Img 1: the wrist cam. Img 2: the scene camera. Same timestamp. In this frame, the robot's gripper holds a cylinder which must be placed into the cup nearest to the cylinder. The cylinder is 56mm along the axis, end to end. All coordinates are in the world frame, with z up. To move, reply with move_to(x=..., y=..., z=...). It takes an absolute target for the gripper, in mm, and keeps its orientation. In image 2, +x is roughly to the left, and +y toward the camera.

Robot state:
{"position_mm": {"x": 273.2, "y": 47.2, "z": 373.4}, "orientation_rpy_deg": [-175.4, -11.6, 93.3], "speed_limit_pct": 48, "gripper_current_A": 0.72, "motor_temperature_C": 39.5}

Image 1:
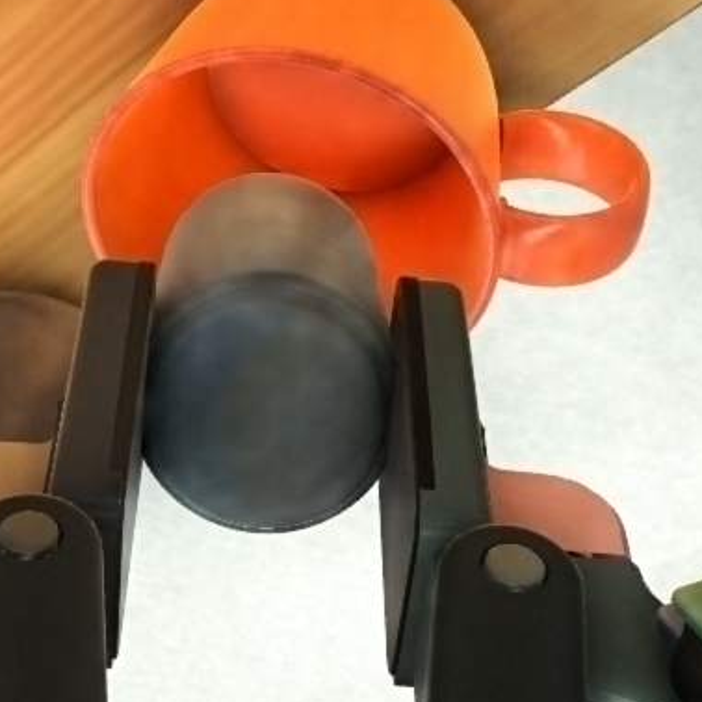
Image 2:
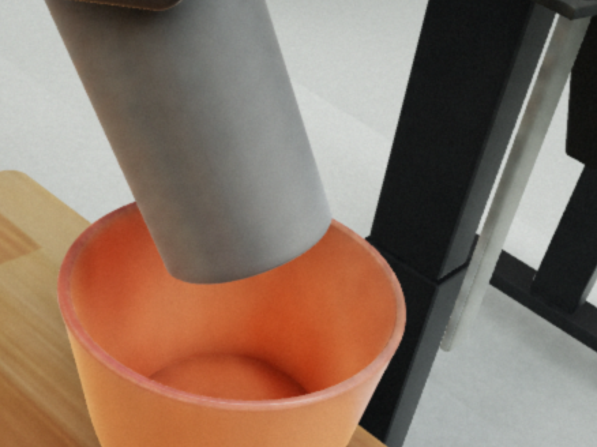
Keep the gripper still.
move_to(x=273.2, y=47.2, z=373.4)

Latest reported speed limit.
48%

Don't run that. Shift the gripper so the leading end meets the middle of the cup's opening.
move_to(x=273.8, y=47.0, z=364.7)
